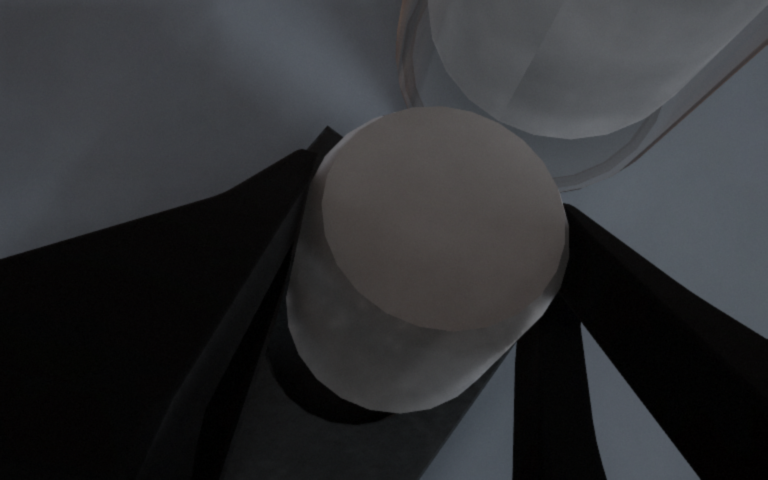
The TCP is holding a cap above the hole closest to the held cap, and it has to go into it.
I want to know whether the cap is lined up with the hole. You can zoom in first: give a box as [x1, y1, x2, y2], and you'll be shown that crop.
[130, 90, 520, 480]
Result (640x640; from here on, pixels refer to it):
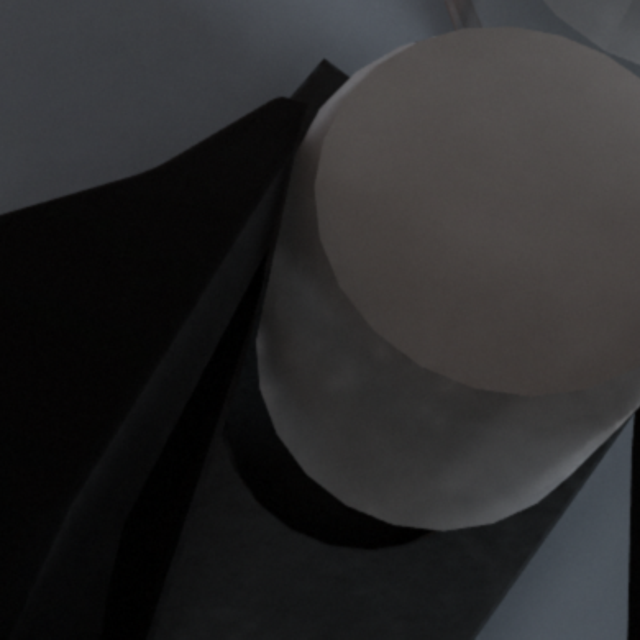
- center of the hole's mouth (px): [378, 380]
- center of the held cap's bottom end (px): [440, 344]
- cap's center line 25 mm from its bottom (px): [505, 225]
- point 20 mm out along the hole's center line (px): [387, 355]
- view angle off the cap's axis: 26°

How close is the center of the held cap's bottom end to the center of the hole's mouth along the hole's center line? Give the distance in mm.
Unclear when looking along the axis: probably 27 to 44 mm. A look from the side would help.
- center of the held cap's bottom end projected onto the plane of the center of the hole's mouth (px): [410, 394]

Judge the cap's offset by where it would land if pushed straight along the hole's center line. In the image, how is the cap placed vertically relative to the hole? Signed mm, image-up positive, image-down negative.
-2 mm

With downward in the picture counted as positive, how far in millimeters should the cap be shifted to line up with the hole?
-2 mm

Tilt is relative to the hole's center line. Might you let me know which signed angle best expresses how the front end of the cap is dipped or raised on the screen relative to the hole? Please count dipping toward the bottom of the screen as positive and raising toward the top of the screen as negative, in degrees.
+13°

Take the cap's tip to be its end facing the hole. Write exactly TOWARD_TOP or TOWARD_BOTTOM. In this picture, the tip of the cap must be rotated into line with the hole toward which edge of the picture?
TOWARD_TOP

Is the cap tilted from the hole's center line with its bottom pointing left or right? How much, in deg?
left, 7°

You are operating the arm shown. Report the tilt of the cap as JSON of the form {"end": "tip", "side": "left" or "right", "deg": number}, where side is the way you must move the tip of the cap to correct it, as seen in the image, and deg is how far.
{"end": "tip", "side": "right", "deg": 7}
